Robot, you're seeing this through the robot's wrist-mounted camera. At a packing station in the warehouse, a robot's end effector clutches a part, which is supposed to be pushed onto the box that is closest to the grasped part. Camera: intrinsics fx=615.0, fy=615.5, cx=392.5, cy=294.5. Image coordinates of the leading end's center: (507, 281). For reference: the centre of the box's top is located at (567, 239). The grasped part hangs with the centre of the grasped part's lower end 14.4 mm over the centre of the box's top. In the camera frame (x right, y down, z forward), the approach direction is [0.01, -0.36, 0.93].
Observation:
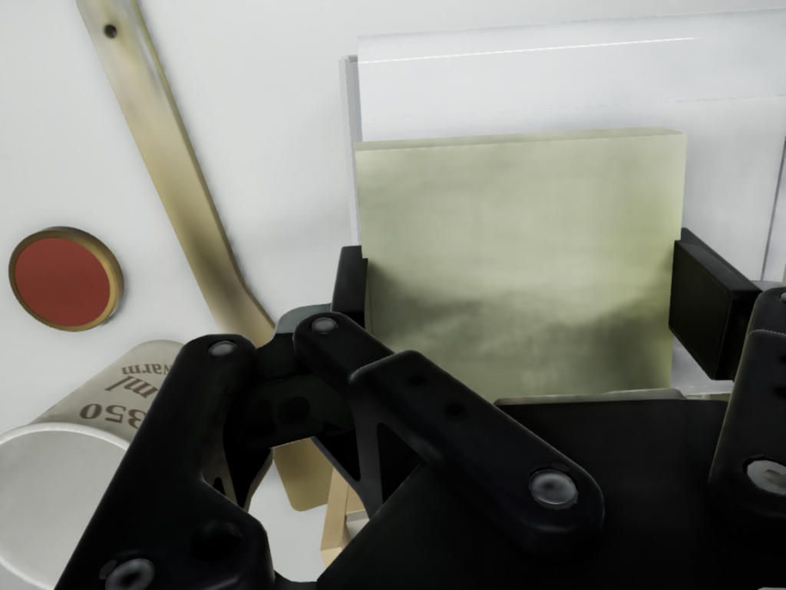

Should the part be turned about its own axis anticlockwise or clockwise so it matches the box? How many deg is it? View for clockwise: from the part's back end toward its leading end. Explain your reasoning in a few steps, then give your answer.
Across its leading end, its midline runs from (364, 289) to (650, 273)
Matched to the box, that would run from (364, 289) to (650, 273)
So it's rolled about 0°
Answer: 0 deg
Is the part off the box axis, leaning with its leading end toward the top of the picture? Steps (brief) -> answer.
Leading end at (507, 281)
10 mm back along its center line: (514, 291)
If it were straight, that would be at (513, 294)
The difference has a component of 3.9 px toward the top of the picture
At about 3.72 px/mm, that's 3.9 / 3.72 = 1.0 mm
Its back end leans asin(1.0 / 10) = 6° that way, so its leading end points toward the bottom of the picture
Answer: No
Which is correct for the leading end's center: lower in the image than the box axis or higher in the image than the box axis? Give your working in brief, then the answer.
Leading end at (507, 281), box at (567, 239)
Gap along the axis ≈ 14.4 mm
Pushed straight on, it lands at (498, 264)
Its miss has a component of 25.0 px toward the bottom of the picture
Scale that way ≈ 3.35 px/mm
Offset = 25.0 / 3.35 = 7.5 mm
Answer: Lower
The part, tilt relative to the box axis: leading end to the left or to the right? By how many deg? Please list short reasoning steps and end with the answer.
Leading end at (507, 281)
10 mm back along its center line: (514, 291)
If it were straight, that would be at (513, 294)
The difference has a component of 0.5 px to the right
At about 3.98 px/mm, that's 0.5 / 3.98 = 0.1 mm
Its back end leans asin(0.1 / 10) = 1° that way, so its leading end points to the left
Answer: Left, 1 deg
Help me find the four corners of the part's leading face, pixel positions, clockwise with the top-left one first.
(354, 142), (658, 124), (642, 404), (373, 418)
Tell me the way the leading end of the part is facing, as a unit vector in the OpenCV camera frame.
[0.00, -0.27, 0.96]
